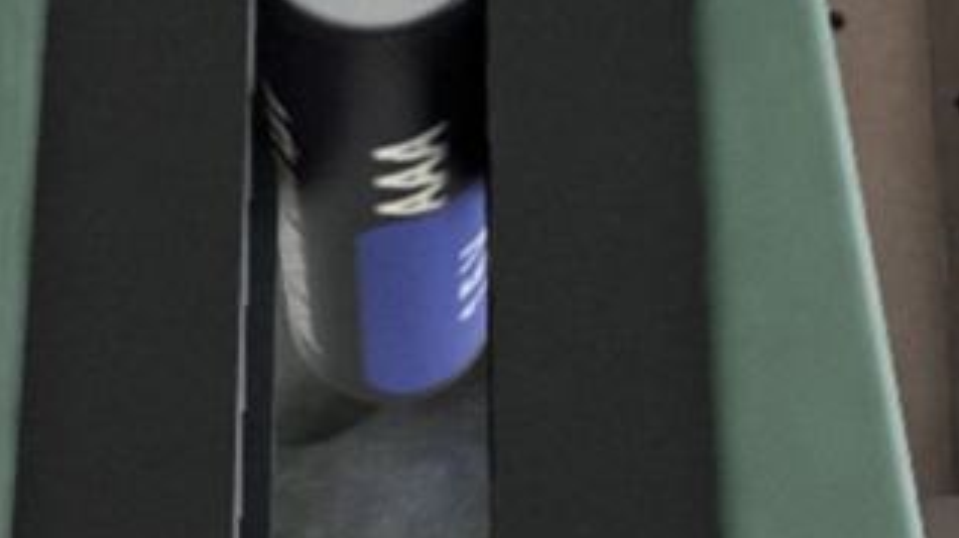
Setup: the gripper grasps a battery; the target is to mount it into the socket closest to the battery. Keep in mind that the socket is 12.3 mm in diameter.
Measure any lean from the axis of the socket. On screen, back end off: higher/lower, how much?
Higher, 8°
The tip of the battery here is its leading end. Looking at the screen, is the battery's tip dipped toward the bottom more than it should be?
Yes
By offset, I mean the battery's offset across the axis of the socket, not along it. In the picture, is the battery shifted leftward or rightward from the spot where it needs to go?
It's shifted rightward.
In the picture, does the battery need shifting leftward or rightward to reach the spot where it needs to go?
It needs shifting leftward.
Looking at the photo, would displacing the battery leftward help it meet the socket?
Yes
